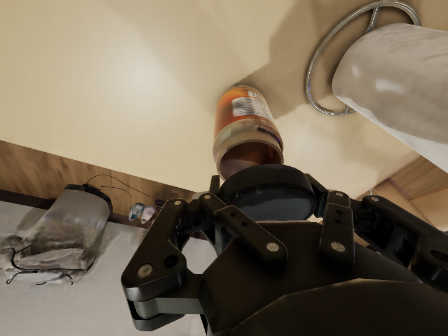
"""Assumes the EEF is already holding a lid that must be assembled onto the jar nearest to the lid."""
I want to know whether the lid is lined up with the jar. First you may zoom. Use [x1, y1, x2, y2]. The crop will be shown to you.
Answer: [160, 100, 340, 280]
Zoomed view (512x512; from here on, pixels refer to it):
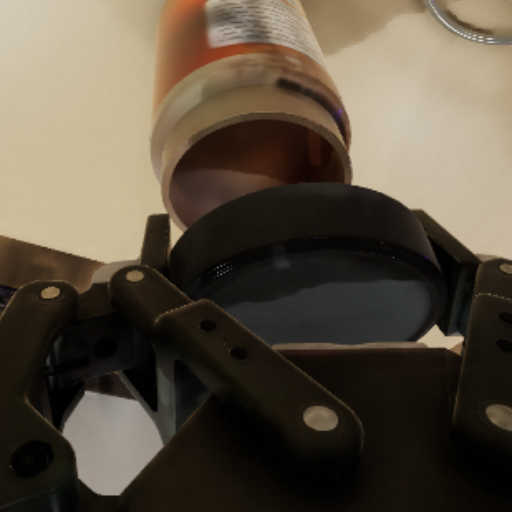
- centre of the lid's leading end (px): [292, 271]
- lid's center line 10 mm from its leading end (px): [298, 300]
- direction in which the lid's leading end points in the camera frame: [-0.02, -0.72, 0.69]
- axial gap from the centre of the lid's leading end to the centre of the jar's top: 3.70 cm
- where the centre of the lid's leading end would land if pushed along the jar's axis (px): [274, 185]
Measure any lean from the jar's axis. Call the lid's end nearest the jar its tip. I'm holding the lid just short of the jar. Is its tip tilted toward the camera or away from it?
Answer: Toward the camera.
